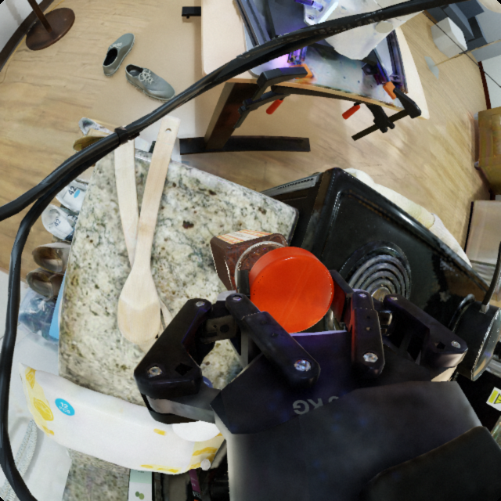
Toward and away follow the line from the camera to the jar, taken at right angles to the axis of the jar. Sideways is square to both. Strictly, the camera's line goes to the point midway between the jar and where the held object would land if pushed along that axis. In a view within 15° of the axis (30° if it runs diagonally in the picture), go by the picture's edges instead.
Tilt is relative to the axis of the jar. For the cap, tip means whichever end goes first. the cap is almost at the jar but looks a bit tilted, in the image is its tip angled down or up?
its tip is angled up.
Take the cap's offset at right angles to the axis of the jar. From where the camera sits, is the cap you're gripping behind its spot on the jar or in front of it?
Behind
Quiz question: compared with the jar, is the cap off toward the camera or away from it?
Away from it
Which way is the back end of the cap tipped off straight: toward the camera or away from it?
The back end is tipped toward the camera.
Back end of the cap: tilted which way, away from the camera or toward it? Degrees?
Toward the camera, 7°
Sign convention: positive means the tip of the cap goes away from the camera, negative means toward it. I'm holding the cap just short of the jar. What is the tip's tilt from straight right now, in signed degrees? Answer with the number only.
7
